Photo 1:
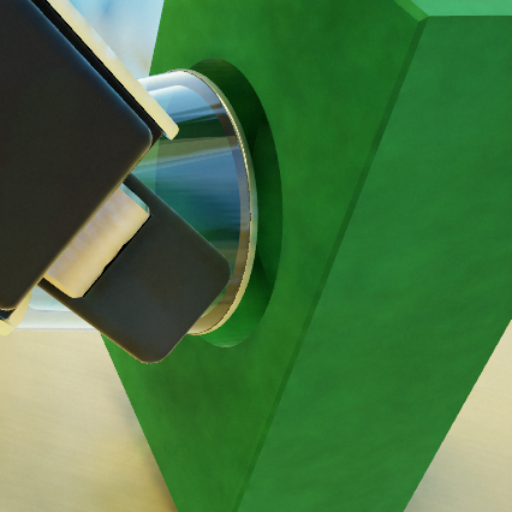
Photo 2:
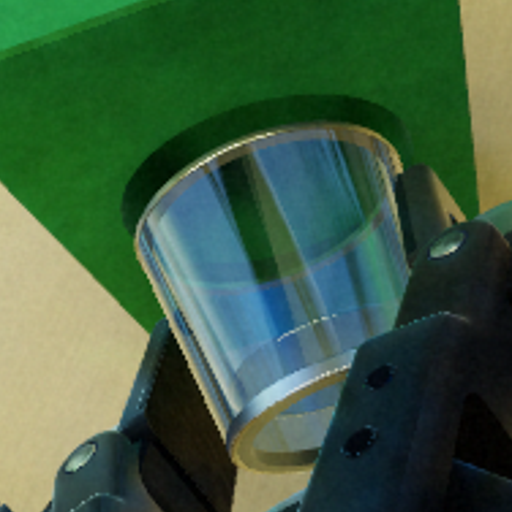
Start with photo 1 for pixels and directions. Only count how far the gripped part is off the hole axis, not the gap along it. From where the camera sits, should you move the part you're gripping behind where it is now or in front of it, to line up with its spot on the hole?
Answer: In front
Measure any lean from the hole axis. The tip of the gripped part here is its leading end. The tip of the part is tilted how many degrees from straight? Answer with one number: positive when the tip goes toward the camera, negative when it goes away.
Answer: -5.3°
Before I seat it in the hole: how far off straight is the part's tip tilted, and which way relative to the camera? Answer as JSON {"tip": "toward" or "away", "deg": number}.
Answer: {"tip": "away", "deg": 5.3}
